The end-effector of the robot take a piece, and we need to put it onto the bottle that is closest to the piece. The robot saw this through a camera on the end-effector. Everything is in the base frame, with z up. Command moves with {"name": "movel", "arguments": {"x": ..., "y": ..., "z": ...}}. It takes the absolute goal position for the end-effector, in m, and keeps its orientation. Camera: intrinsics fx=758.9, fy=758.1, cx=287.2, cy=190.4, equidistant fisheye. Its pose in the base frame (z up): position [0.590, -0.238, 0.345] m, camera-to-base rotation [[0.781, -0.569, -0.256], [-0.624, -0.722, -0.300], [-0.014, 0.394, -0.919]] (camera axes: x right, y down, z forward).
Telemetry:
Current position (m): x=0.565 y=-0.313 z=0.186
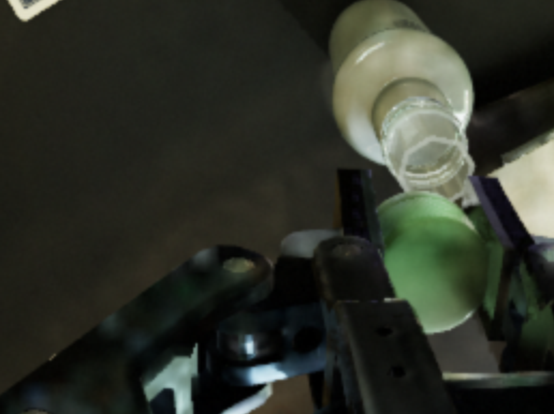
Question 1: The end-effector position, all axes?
x=0.565 y=-0.313 z=0.186

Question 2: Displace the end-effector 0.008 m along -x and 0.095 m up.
{"name": "movel", "arguments": {"x": 0.557, "y": -0.313, "z": 0.281}}
